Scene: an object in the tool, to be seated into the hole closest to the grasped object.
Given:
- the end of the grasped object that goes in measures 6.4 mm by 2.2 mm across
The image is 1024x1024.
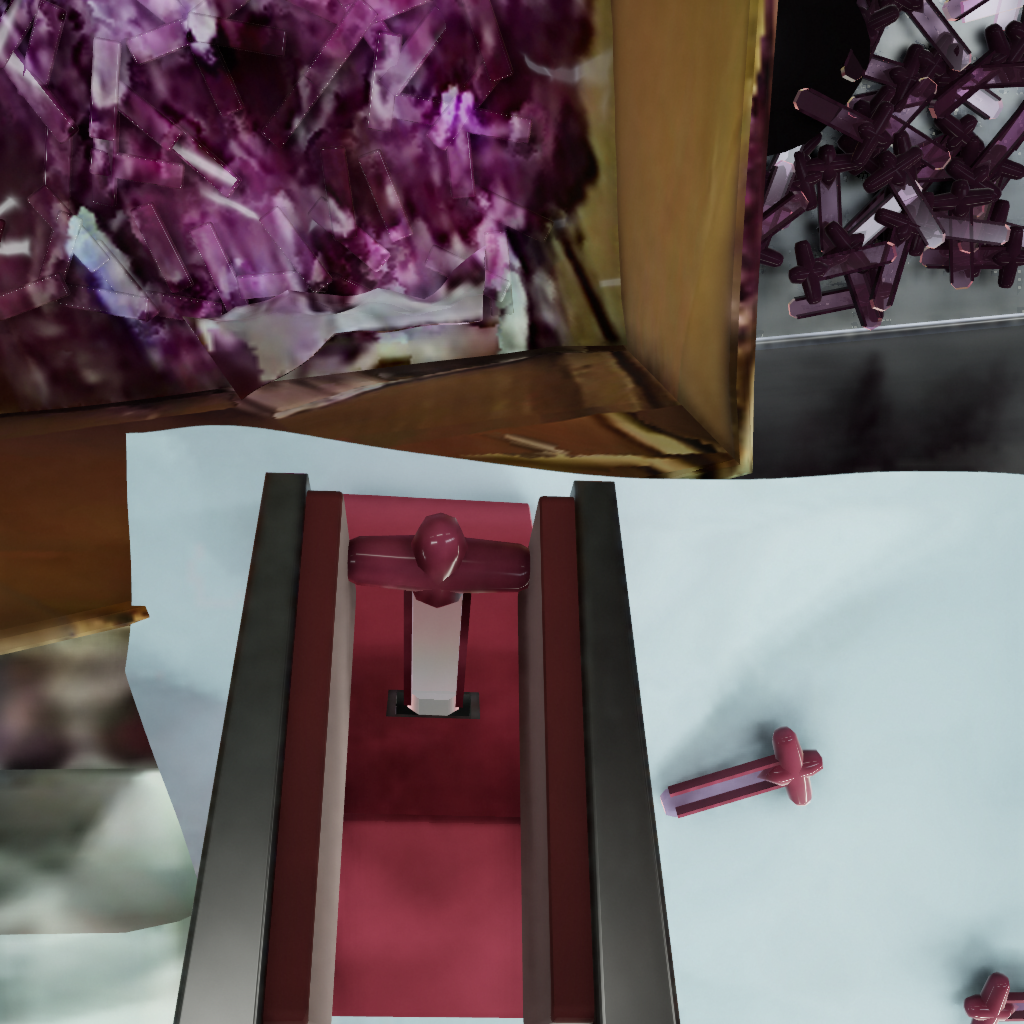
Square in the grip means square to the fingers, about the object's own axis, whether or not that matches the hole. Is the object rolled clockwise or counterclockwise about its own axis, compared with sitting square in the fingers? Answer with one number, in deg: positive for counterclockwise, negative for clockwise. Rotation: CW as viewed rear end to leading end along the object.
-1.7
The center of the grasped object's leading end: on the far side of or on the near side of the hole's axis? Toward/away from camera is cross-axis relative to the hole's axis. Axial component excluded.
Near side
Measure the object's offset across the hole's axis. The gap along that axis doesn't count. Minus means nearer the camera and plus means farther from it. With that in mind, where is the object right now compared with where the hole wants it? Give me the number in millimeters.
-3.2 mm
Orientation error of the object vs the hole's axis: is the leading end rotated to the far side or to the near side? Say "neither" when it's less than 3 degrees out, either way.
Far side
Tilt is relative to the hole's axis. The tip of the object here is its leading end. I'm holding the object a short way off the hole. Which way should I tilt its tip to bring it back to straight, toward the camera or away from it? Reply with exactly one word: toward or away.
toward
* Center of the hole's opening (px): x=433, y=704
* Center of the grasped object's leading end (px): x=433, y=707
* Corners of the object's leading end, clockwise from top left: x=408, y=698, x=458, y=700, x=458, y=716, x=407, y=714
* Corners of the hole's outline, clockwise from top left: x=396, y=692, x=470, y=694, x=471, y=716, x=394, y=714
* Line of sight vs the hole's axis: 55.8 degrees
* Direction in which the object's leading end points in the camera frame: [-0.07, 0.66, 0.75]
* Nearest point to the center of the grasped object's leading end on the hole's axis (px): x=434, y=691
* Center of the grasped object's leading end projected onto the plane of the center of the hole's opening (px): x=432, y=720
